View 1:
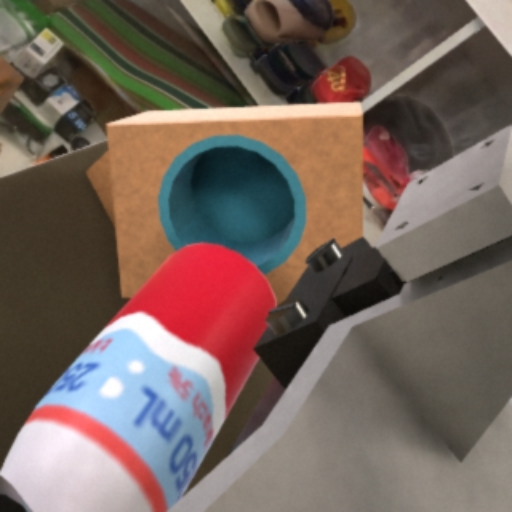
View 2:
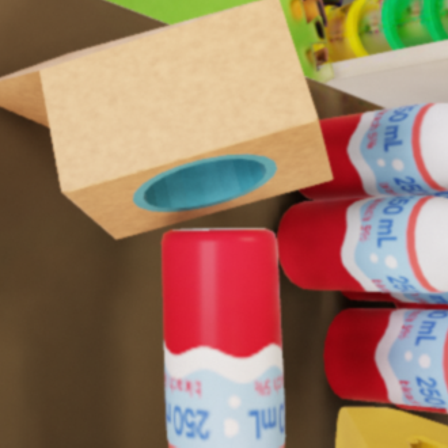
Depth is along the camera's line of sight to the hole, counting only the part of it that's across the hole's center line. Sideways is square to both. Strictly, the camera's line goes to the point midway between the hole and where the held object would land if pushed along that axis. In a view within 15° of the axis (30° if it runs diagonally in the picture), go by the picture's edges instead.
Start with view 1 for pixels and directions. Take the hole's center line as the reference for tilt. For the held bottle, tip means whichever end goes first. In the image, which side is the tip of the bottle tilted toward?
Right
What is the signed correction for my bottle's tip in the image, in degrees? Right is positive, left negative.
-4°
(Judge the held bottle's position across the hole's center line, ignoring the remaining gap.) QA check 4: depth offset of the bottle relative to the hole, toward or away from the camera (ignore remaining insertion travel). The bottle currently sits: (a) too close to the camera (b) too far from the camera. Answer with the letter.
b
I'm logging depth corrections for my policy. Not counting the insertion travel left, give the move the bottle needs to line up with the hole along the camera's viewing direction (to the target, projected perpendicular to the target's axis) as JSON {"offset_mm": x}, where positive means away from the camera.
{"offset_mm": -26}
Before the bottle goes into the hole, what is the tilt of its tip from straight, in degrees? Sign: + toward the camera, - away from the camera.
+21°
